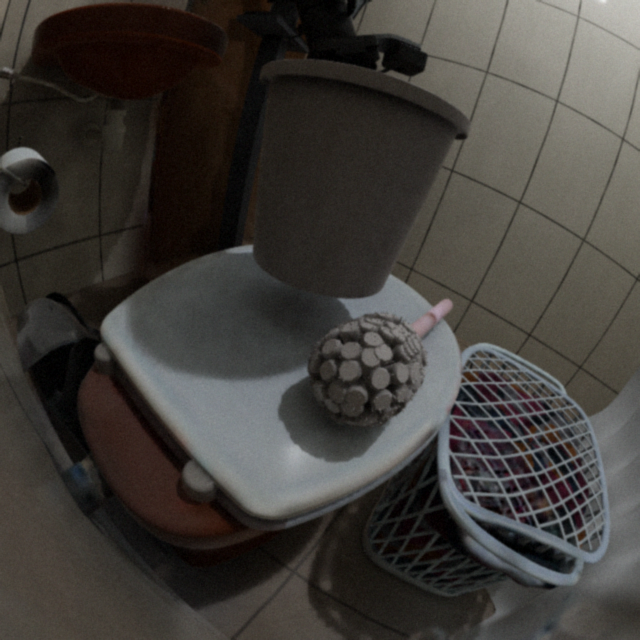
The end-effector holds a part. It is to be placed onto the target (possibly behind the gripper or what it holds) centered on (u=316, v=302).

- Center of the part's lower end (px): (319, 263)
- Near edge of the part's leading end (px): (309, 293)
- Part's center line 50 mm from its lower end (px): (332, 216)
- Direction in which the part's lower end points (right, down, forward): [-0.24, 0.81, 0.53]
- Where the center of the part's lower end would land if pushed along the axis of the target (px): (306, 308)
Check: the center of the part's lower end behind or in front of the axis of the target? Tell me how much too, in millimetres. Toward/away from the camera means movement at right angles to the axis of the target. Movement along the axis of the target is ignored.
Hard to tell from this view: probably between 25 mm in front and 15 mm in front. A closer look or another angle would help.
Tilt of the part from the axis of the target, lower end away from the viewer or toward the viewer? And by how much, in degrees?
0°
